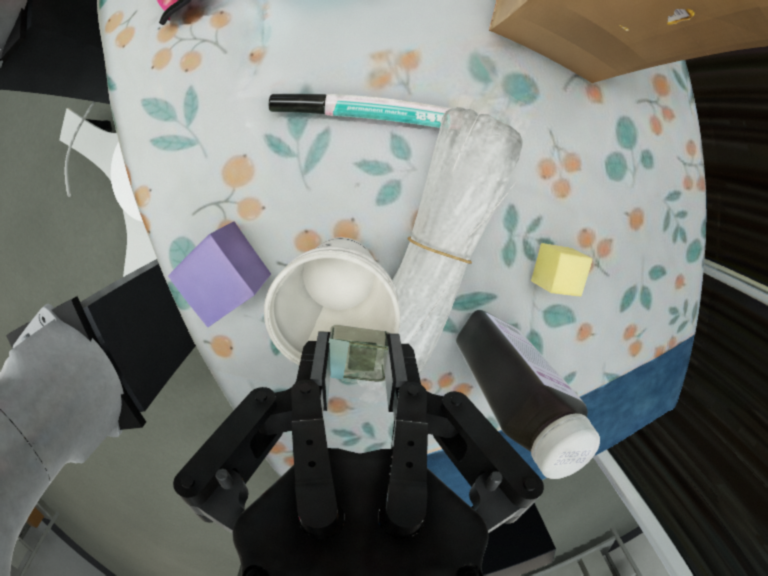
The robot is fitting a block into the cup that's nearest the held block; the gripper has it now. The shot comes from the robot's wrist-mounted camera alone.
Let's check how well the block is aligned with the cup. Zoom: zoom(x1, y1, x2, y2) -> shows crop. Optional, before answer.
zoom(200, 130, 540, 470)
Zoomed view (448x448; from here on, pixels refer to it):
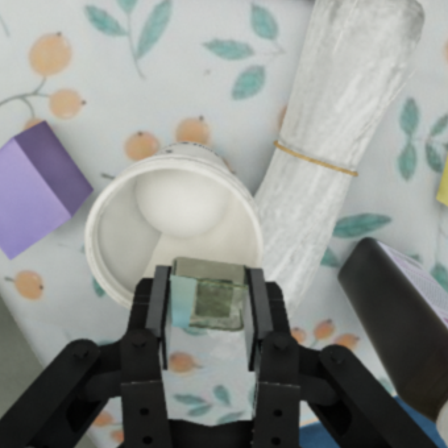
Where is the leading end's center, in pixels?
(209, 284)
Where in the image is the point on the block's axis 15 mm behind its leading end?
(208, 308)
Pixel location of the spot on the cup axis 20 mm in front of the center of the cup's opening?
(169, 273)
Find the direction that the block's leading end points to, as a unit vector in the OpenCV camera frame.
[-0.05, -0.49, 0.87]
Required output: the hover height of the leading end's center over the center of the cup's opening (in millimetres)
4.4 mm
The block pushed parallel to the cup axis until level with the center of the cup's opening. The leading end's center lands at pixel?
(209, 279)
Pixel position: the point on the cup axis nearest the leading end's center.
(172, 255)
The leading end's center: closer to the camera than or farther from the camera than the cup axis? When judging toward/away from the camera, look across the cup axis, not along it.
farther
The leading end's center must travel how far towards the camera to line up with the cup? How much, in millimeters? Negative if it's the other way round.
12.1
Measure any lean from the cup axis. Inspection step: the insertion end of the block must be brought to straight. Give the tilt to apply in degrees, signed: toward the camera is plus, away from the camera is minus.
-10°
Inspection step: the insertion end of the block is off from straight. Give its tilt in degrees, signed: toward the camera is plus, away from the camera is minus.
10°
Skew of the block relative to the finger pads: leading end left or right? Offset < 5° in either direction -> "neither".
neither
